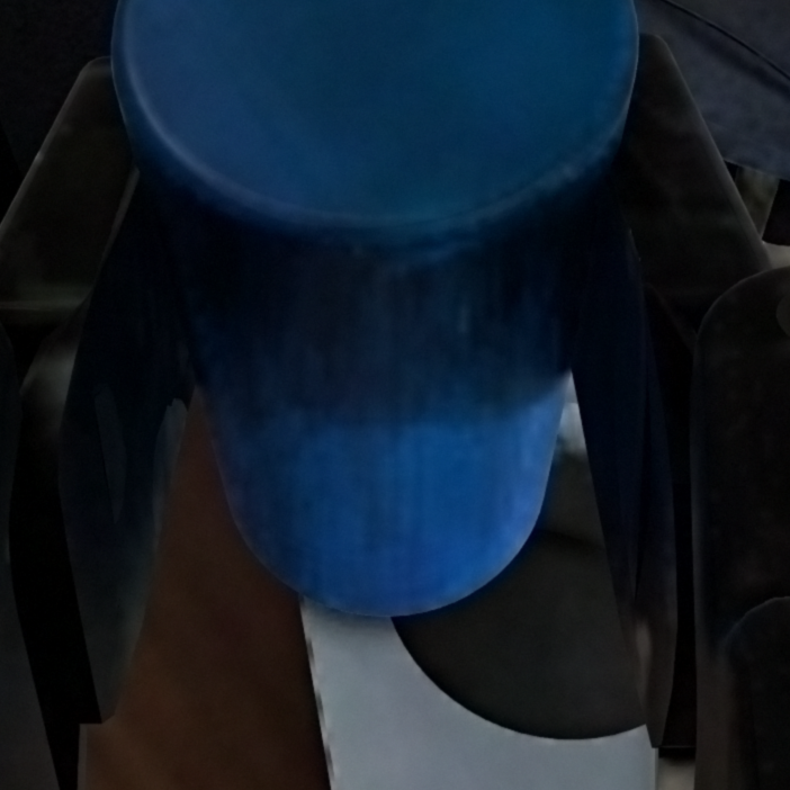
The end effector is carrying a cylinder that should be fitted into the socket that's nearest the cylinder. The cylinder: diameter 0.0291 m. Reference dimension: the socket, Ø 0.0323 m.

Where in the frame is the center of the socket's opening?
(557, 559)
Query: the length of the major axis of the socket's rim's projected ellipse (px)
365 px
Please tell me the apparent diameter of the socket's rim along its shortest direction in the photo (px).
332 px
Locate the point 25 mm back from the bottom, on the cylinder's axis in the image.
(380, 329)
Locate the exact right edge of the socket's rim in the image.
(739, 585)
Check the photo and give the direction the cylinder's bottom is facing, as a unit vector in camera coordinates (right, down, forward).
[0.06, 0.49, 0.87]
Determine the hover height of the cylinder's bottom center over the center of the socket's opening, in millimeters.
5.2 mm
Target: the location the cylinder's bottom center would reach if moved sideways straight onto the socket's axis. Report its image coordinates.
(563, 539)
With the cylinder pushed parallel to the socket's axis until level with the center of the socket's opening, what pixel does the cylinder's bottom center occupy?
(384, 487)
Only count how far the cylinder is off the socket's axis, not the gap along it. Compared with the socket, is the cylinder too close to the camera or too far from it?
Too far
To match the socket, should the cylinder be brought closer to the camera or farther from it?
Closer
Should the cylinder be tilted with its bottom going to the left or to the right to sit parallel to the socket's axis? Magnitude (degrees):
Left, 0.3 degrees
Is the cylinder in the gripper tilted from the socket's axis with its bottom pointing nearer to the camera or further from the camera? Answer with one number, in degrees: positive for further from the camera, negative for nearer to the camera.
-0.3
